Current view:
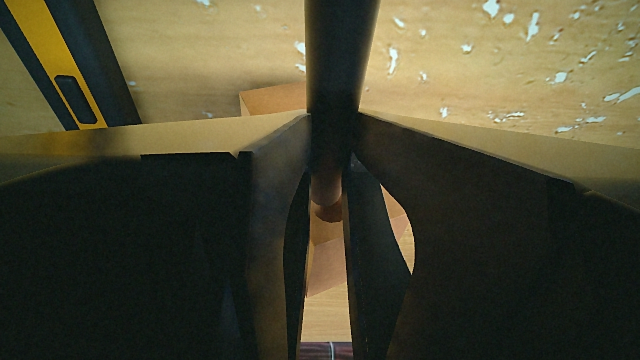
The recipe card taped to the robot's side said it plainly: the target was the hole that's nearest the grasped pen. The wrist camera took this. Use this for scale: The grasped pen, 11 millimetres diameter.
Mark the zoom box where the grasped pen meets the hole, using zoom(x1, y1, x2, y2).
zoom(240, 60, 430, 250)
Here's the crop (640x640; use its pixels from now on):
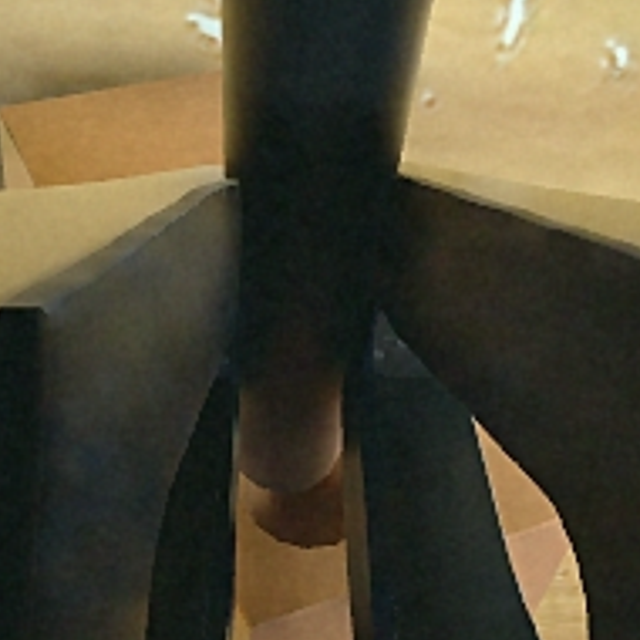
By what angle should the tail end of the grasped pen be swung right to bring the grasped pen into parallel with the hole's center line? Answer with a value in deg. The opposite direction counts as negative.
+1
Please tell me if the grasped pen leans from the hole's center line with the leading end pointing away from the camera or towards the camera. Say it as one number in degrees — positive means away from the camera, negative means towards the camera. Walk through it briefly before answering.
If it were straight, the grasped pen would be seen about 39° from end-on
It's seen about 24° from end-on
Its tail end leans 39 - 24 = 15° towards the camera, so its leading end points away from the camera
Answer: +15
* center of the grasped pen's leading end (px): (284, 445)
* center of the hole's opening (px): (306, 495)
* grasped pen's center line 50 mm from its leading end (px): (315, 102)
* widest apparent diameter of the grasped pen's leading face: 110 px
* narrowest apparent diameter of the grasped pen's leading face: 100 px
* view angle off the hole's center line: 37°
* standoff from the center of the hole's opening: 5.4 mm
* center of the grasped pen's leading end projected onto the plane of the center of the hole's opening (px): (279, 478)
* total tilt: 16°
